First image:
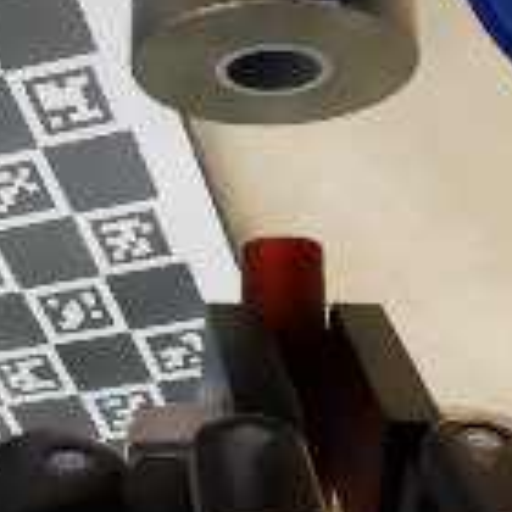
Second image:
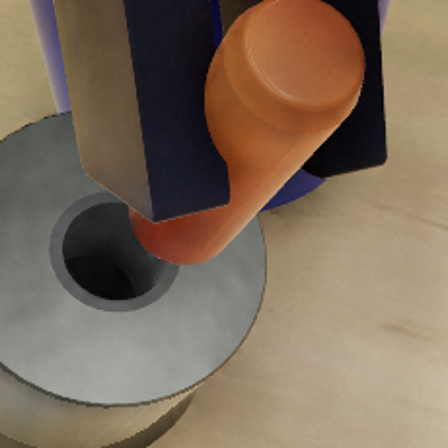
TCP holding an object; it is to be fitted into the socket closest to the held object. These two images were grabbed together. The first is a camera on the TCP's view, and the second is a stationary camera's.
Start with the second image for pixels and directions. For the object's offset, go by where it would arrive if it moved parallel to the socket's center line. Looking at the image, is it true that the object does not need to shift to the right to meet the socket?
Yes
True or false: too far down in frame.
True
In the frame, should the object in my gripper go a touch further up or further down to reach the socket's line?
up
